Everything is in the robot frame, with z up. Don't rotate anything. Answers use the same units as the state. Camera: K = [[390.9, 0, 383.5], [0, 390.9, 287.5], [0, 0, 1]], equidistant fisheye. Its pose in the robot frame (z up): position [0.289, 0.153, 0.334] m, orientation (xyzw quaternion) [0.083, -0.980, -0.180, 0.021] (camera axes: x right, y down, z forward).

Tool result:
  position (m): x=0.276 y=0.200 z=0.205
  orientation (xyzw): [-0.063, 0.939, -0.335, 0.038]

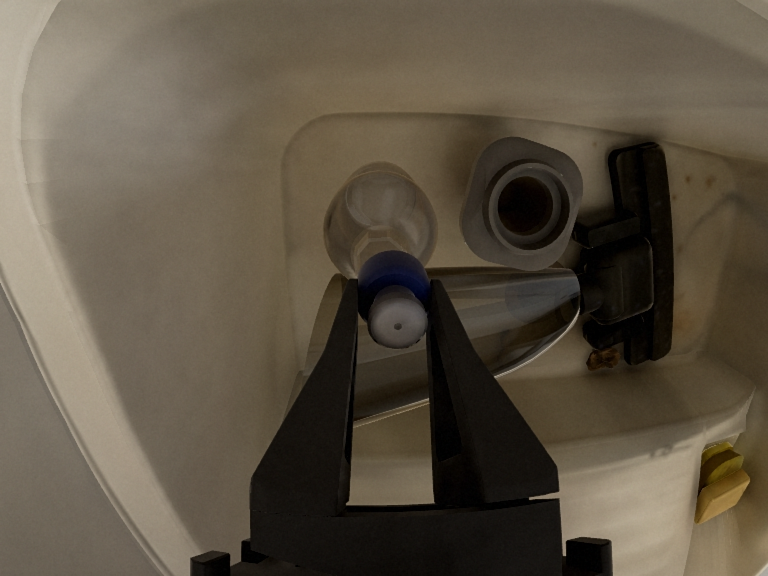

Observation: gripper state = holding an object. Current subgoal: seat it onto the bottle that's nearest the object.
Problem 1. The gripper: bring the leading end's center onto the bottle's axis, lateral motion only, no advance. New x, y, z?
x=0.281 y=0.194 z=0.205

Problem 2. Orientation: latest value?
[-0.063, 0.939, -0.335, 0.038]
